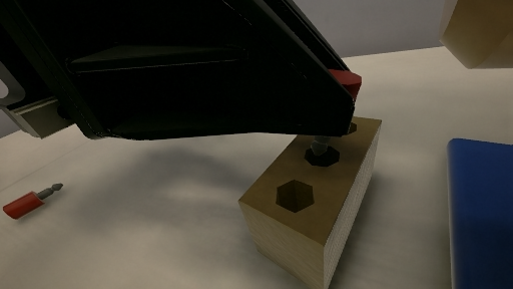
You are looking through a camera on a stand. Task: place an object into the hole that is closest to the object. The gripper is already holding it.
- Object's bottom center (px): (316, 154)
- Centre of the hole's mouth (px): (321, 155)
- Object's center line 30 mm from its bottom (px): (338, 80)
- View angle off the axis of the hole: 51°
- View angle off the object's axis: 50°
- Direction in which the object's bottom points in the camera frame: [-0.02, 0.77, 0.64]
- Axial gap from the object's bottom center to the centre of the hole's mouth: 0.8 mm
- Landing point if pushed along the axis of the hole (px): (316, 155)
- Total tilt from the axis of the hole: 14°
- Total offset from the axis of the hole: 1.8 mm
